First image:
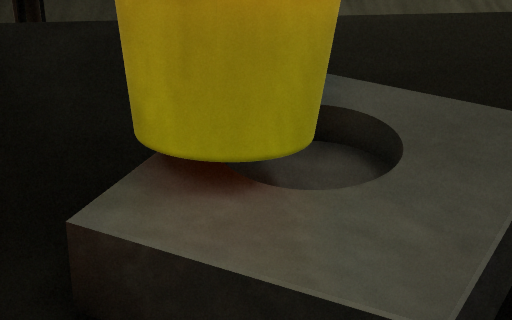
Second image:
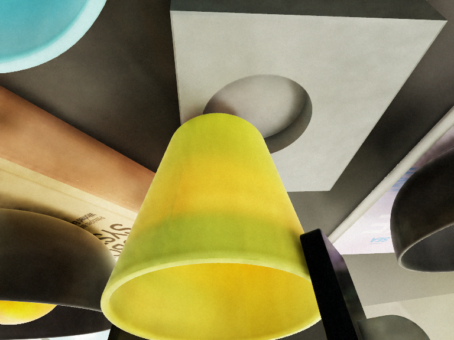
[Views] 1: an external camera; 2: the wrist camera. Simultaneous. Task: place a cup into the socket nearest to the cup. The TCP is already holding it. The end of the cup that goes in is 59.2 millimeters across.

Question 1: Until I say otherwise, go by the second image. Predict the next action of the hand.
Swing the cup's tail end 10.7° to the far side, pivoting on its leading end. Shift the cup 23.3 mm right and 15.0 mm to the near side. Then slide it straight in.
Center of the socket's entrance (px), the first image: (309,143)
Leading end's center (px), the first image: (224,137)
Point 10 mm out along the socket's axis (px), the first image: (310,115)
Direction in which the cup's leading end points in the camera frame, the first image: [-0.03, 0.95, 0.30]
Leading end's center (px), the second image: (217,153)
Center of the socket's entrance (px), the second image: (256,122)
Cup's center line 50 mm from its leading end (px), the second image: (217,227)
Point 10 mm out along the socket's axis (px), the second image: (259,136)
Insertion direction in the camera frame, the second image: [-0.07, -0.81, 0.58]
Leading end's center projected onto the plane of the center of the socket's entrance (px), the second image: (217,145)
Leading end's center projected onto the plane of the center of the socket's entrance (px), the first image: (224,154)
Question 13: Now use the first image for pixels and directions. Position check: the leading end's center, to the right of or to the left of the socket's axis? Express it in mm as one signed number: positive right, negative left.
-26.7
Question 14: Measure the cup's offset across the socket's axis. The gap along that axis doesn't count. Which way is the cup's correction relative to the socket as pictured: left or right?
Right
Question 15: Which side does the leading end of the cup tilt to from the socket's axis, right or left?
Left
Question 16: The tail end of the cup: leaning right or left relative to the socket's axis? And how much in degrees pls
Right, 1.6°
